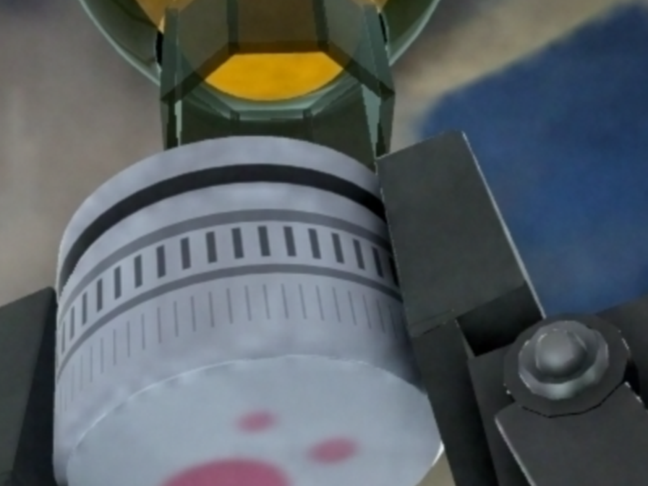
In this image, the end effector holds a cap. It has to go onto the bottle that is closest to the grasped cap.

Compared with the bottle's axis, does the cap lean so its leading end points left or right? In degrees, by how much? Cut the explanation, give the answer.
left, 4.3°
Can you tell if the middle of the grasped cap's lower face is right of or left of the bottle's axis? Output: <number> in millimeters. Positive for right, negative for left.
-4.3
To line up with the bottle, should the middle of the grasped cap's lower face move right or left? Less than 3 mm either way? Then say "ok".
right
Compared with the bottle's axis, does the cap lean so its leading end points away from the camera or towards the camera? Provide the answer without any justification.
towards
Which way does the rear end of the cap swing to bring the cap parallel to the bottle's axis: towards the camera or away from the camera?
towards
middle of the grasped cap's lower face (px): (235, 259)
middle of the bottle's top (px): (278, 133)
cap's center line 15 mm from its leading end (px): (254, 421)
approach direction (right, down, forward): [-0.07, -0.62, 0.78]
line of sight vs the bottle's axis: 42.2°
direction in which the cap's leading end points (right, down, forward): [-0.14, -0.65, 0.75]
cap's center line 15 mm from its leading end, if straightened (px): (238, 417)
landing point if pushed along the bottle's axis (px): (233, 134)
